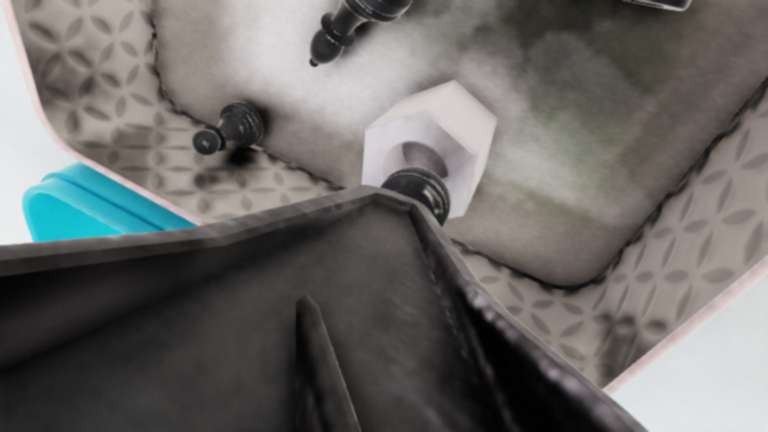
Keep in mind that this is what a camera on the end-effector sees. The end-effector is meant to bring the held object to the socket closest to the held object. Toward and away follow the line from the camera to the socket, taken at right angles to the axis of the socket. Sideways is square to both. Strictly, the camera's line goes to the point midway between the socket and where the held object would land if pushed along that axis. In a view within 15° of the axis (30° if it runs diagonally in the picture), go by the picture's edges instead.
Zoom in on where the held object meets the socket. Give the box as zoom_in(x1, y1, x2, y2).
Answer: zoom_in(330, 90, 530, 290)
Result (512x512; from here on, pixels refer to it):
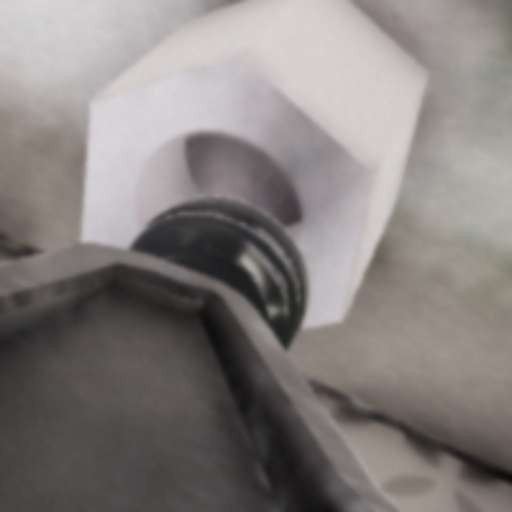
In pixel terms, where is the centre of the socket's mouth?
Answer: (216, 214)
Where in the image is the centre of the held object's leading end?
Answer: (222, 277)
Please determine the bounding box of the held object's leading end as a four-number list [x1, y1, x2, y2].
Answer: [137, 192, 312, 355]
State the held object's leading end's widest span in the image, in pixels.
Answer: 183 px
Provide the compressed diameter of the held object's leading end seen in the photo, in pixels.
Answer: 153 px
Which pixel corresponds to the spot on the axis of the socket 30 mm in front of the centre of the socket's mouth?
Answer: (88, 383)
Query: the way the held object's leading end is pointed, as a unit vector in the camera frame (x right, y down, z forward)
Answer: [0.38, -0.50, 0.78]
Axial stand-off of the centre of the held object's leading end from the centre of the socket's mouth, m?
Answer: 0.0111 m
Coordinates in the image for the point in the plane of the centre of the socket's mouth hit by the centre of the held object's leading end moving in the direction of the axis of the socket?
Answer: (258, 223)
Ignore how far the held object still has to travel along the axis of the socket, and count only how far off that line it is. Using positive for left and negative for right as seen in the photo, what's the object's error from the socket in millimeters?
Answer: -3.8 mm
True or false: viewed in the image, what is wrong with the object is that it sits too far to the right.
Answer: True
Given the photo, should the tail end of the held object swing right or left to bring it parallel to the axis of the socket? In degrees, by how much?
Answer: 0 degrees
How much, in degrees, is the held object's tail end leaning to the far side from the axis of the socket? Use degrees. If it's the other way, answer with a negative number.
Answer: 0
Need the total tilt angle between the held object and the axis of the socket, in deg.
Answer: 0 degrees
